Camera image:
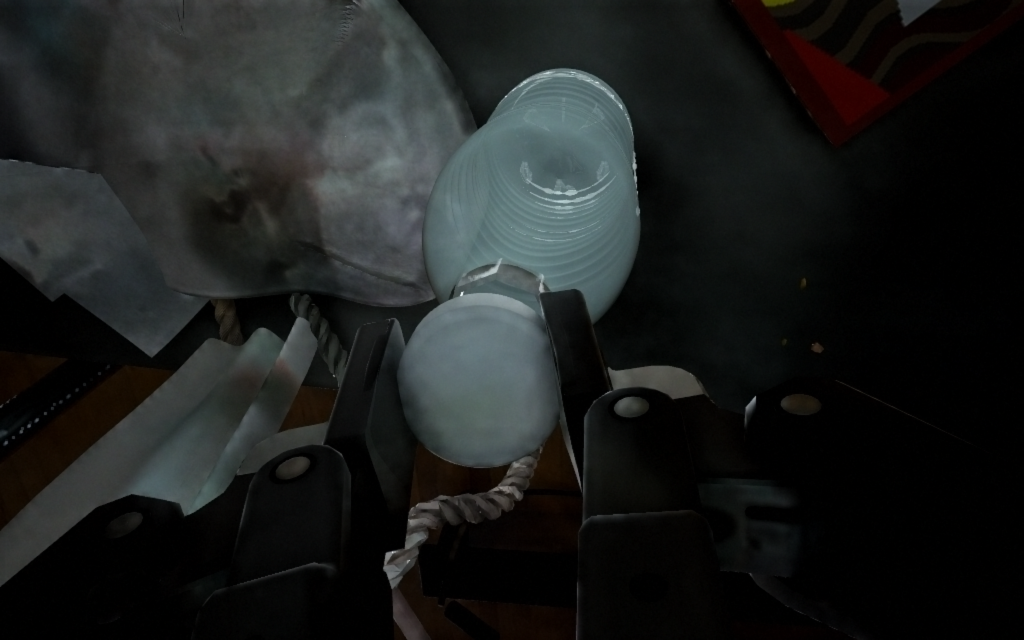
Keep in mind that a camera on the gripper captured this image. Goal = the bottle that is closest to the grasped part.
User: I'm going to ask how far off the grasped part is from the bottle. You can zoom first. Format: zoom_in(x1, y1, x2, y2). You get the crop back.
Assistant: zoom_in(280, 180, 620, 520)
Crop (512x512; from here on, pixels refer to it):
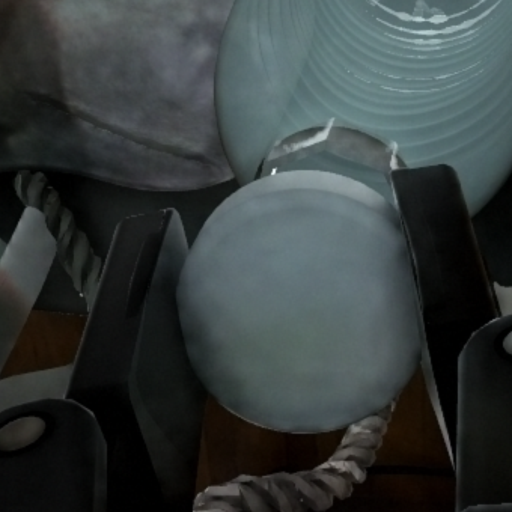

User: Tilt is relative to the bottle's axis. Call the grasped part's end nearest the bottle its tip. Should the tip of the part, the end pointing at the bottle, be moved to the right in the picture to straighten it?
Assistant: Yes

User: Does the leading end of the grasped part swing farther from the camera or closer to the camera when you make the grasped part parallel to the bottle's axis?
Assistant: Closer

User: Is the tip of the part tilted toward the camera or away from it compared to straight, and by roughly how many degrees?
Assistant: Away from the camera, 14°

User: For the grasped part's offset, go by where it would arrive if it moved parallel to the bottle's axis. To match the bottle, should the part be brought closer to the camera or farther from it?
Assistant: Farther

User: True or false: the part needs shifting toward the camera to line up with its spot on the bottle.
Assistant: False
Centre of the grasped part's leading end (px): (306, 285)
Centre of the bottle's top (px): (330, 220)
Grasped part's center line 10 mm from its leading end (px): (303, 313)
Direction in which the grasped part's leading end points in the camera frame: [0.00, -0.24, 0.97]
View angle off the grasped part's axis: 18 deg
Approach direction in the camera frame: [0.13, -0.45, 0.89]
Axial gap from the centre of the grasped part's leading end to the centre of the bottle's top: 21.2 mm
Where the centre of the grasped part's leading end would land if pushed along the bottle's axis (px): (331, 209)
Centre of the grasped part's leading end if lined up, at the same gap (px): (305, 297)
